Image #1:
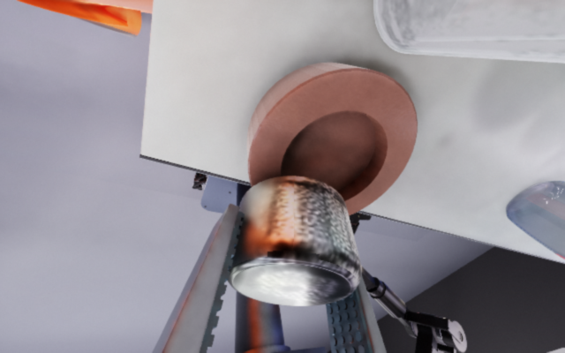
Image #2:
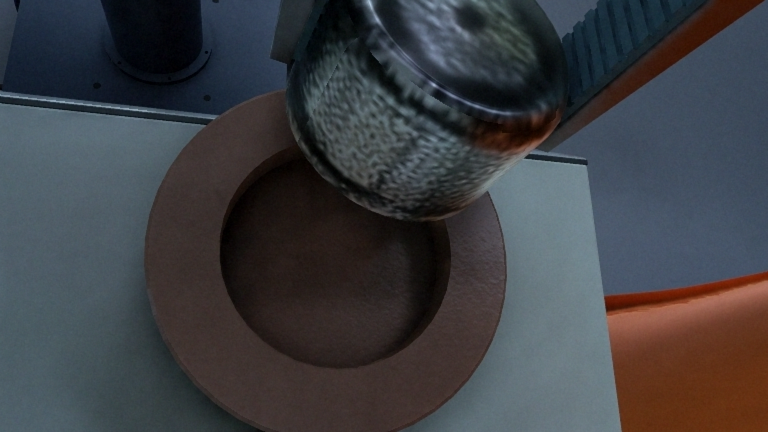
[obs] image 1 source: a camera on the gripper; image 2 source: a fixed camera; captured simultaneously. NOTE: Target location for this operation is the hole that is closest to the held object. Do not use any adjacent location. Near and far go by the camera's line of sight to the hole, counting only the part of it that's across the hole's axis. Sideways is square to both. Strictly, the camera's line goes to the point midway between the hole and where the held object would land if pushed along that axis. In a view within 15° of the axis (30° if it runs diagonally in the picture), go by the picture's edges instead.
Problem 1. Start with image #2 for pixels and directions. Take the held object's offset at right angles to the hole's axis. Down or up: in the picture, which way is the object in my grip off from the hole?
up
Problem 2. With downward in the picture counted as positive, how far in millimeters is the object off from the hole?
-35.2 mm
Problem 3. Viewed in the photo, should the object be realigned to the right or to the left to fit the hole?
Left
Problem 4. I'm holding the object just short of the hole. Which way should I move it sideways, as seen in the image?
Left.
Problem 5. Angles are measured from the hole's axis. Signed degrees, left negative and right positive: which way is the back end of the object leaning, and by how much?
+9.2°
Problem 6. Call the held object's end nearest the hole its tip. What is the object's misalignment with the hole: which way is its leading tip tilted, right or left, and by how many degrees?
Left, 9.2 degrees
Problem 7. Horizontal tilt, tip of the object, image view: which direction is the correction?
Right
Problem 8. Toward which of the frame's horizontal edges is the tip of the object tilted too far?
Toward the bottom edge
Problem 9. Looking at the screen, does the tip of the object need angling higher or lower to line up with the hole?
Higher
